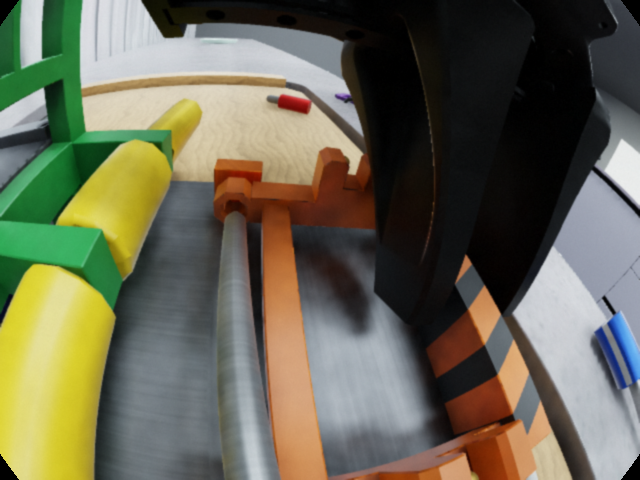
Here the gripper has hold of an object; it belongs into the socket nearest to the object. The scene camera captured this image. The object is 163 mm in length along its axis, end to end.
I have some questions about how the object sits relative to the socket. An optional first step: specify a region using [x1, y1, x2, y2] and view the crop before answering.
[180, 160, 310, 290]
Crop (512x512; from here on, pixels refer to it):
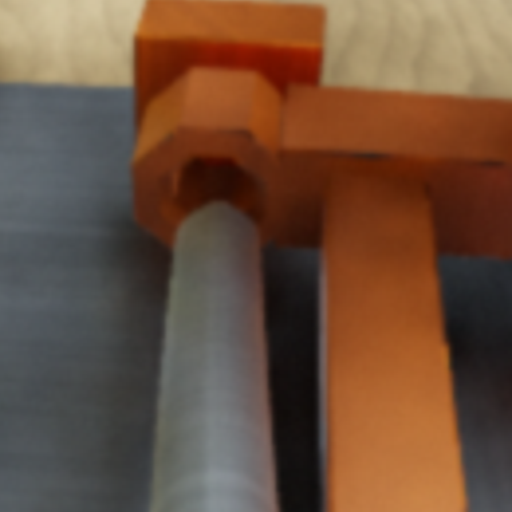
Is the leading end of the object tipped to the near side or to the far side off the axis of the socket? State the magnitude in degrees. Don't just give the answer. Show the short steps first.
Leading end at (218, 215)
20 mm back along its center line: (214, 358)
If it were straight, that would be at (195, 423)
The difference has a component of 57.9 px to the near side
At about 11.25 px/mm, that's 57.9 / 11.25 = 5.1 mm
Its back end leans asin(5.1 / 20) = 15° that way, so its leading end points to the far side
Answer: Far side, 15 degrees
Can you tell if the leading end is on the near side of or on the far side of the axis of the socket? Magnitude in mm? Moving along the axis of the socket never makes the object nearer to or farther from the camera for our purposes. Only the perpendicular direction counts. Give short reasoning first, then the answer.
Leading end at (218, 215), socket at (212, 197)
Gap along the axis ≈ 4.8 mm
Pushed straight in, it lands at (224, 176)
Its miss has a component of 22.8 px to the near side
Scale that way ≈ 10.16 px/mm
Offset = 22.8 / 10.16 = 2.2 mm
Answer: Near side, 2.2 mm
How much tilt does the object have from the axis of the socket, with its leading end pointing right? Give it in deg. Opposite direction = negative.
-2
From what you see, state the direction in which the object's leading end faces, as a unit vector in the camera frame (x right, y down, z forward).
[-0.26, -0.49, 0.83]
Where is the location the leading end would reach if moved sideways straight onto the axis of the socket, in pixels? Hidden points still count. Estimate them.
(206, 237)
